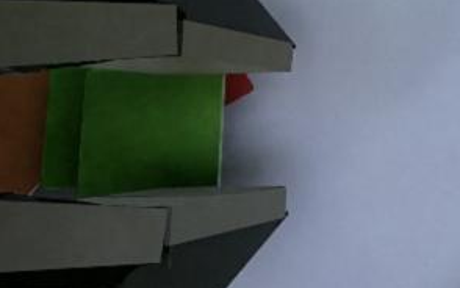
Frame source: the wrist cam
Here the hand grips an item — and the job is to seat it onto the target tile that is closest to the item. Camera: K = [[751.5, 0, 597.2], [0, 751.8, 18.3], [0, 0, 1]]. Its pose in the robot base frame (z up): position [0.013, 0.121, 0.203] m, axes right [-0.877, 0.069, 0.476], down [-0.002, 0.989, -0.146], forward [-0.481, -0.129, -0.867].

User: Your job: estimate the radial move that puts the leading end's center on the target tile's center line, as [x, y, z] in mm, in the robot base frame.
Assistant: [7.7, -1.8, 0.0]

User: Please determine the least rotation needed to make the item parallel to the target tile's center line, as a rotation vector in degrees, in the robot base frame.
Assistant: [0, -14, 0]

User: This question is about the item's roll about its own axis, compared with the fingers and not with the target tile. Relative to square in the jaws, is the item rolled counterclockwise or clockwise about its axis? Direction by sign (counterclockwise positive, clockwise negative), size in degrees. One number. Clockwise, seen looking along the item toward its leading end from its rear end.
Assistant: 0

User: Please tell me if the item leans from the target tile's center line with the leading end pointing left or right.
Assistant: right

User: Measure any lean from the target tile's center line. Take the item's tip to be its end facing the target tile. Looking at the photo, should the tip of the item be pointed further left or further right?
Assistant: It should be pointed further left.

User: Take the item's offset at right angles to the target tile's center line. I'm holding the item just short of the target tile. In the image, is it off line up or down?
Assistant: down

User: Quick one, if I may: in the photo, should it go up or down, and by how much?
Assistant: Up, 1.2 mm

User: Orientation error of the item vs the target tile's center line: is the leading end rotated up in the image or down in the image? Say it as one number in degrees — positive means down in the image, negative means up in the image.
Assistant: -1

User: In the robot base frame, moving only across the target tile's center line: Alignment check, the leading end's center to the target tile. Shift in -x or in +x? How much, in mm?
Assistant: +x, 7.7 mm

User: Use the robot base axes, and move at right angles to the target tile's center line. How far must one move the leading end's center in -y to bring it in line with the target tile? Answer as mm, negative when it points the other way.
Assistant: 1.8

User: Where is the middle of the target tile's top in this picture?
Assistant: (117, 126)

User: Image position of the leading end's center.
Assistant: (156, 131)

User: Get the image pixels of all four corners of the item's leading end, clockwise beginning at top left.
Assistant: (91, 70), (226, 70), (220, 191), (82, 196)

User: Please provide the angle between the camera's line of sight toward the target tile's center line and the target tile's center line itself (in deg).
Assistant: 4°

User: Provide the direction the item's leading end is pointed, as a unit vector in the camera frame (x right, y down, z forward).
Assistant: [-0.25, 0.14, 0.96]

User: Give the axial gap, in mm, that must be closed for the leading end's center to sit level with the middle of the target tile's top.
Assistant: Unclear when looking along the axis: probably 7 to 27 mm. A look from the side would help.

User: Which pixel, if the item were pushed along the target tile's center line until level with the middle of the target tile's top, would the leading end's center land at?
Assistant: (158, 132)
